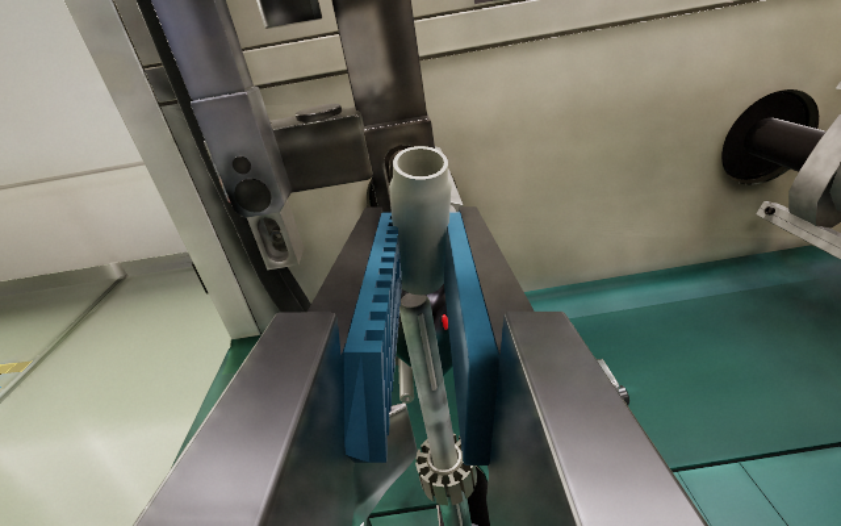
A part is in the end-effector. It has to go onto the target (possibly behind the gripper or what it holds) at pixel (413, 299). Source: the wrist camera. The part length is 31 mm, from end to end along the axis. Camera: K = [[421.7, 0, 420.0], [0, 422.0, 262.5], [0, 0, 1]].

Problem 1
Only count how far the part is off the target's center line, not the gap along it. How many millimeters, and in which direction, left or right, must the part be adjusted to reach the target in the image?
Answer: 3 mm, left

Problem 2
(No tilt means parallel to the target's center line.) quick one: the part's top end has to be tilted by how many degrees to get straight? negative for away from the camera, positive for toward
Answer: -20°

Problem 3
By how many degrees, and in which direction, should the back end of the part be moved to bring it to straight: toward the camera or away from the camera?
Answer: 20°, away from the camera

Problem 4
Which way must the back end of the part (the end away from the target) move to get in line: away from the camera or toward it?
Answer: Away from the camera

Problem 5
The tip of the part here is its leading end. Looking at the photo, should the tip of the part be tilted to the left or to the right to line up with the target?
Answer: To the right.

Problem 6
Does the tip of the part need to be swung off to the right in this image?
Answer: Yes.
